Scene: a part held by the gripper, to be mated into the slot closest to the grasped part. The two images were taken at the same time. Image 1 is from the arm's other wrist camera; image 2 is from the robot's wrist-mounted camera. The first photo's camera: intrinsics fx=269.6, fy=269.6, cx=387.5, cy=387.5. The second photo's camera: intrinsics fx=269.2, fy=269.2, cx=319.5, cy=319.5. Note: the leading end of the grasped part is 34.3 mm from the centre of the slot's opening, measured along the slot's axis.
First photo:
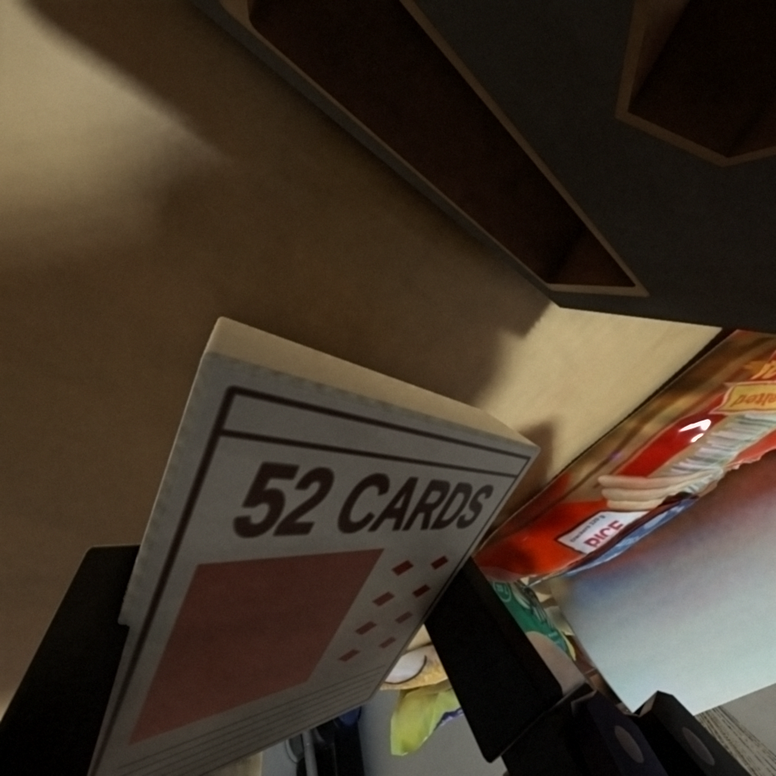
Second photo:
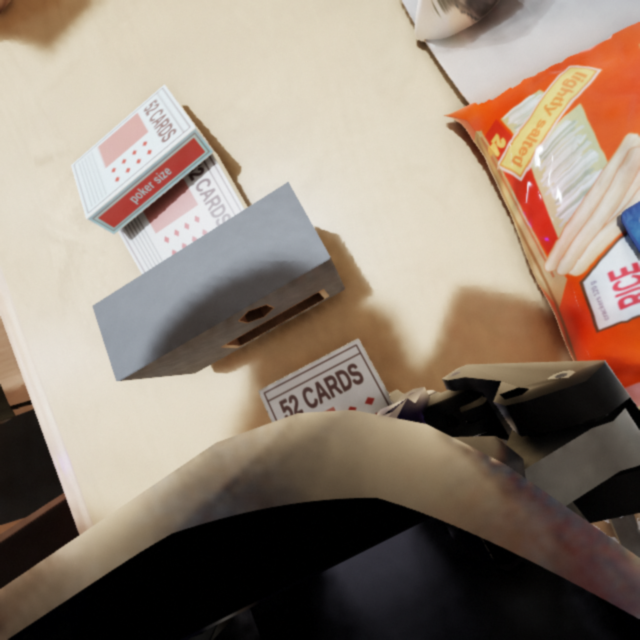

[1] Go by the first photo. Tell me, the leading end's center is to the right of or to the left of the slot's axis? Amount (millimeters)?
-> Right, 6.8 mm

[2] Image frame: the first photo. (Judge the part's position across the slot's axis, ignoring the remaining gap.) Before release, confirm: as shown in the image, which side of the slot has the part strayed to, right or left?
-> Right
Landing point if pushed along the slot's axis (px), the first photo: (513, 208)
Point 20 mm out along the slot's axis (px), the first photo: (418, 305)
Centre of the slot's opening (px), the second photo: (276, 321)

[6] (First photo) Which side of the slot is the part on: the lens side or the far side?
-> the far side

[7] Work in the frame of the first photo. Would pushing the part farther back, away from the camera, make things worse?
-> Yes

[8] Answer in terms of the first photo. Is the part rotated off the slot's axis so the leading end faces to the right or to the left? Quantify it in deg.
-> Right, 0.4°

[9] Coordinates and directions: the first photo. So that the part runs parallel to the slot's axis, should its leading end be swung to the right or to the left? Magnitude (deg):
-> Left, 0.4°
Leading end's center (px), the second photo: (309, 364)
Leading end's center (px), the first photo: (416, 396)
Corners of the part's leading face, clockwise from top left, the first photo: (218, 313), (485, 410), (543, 449), (203, 351)

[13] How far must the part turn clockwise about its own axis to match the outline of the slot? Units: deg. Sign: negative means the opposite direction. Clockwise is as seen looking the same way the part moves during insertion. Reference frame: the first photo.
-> -5.9
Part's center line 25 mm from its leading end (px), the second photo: (329, 403)
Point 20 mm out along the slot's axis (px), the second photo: (290, 349)
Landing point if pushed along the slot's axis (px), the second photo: (285, 315)
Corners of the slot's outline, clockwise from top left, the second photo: (225, 344), (318, 292), (324, 298), (240, 345)

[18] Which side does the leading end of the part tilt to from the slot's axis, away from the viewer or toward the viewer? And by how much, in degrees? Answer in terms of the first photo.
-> Toward, 0.7°
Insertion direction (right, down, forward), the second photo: [-0.45, -0.87, 0.21]
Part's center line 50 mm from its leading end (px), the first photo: (313, 590)
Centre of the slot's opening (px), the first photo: (478, 180)
